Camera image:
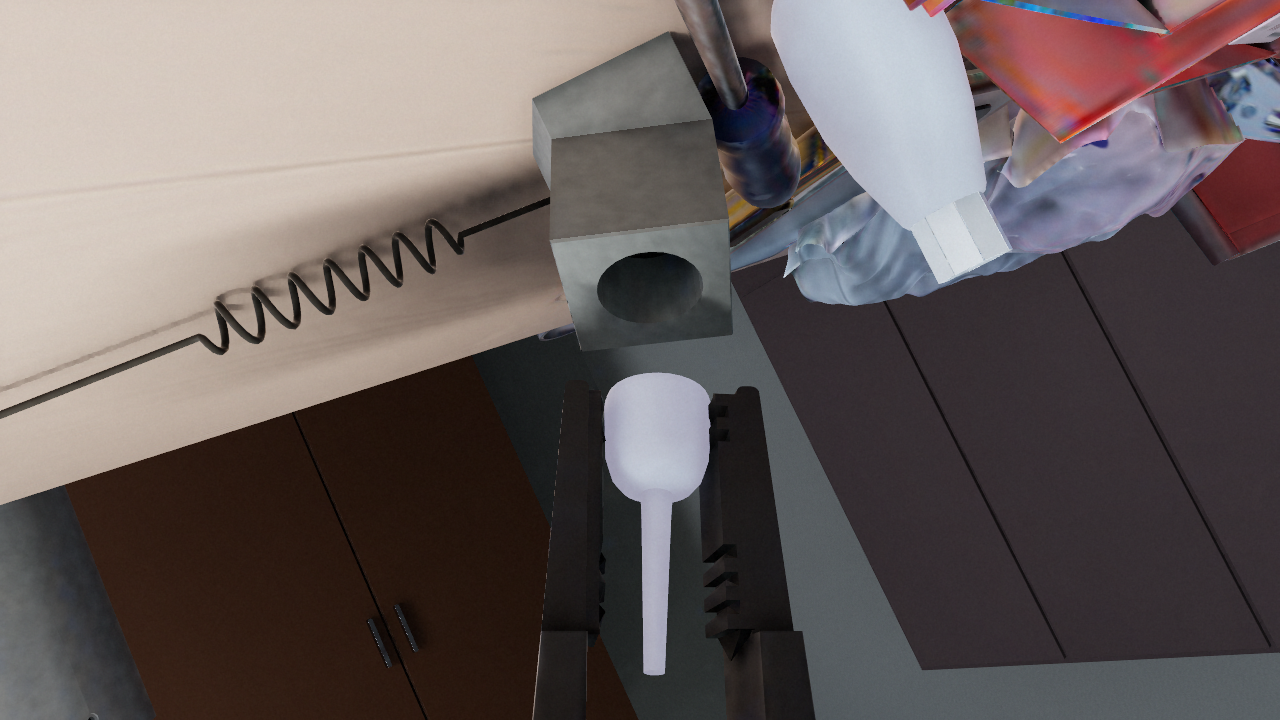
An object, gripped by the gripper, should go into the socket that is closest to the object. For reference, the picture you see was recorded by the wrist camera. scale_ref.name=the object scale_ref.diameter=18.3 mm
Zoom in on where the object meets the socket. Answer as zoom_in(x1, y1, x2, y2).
zoom_in(380, 100, 980, 700)
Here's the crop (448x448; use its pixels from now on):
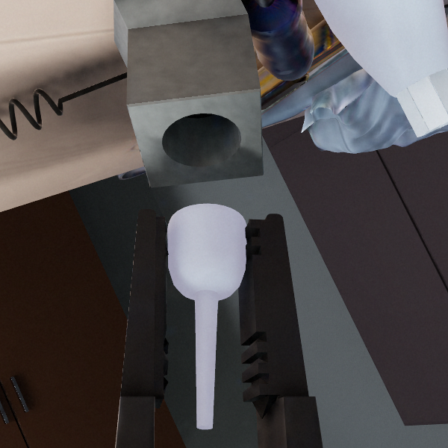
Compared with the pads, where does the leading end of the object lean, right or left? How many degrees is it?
Right, 3°
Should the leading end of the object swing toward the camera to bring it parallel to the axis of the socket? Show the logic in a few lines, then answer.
If it were straight, the object would be seen about 56° from end-on
It's seen about 58° from end-on
Its back end leans 58 - 56 = 2° away from the camera, so its leading end points toward the camera
Final answer: No
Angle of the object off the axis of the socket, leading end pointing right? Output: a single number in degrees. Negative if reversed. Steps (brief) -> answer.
Leading end at (207, 224)
30 mm back along its center line: (205, 350)
If it were straight, that would be at (217, 348)
The difference has a component of 11.5 px left
At about 4.95 px/mm, that's 11.5 / 4.95 = 2.3 mm
Its back end leans asin(2.3 / 30) = 4° that way, so its leading end points right
Final answer: 4
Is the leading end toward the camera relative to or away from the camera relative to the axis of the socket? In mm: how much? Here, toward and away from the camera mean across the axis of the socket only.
Away, 8.2 mm
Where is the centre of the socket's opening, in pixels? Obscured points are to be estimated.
(201, 141)
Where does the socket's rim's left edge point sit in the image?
(162, 144)
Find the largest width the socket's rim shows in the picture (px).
80 px
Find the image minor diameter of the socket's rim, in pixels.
53 px
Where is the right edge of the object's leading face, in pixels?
(247, 224)
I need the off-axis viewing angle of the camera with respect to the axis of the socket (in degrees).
48°
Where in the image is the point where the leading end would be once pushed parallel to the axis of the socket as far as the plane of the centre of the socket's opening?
(202, 163)
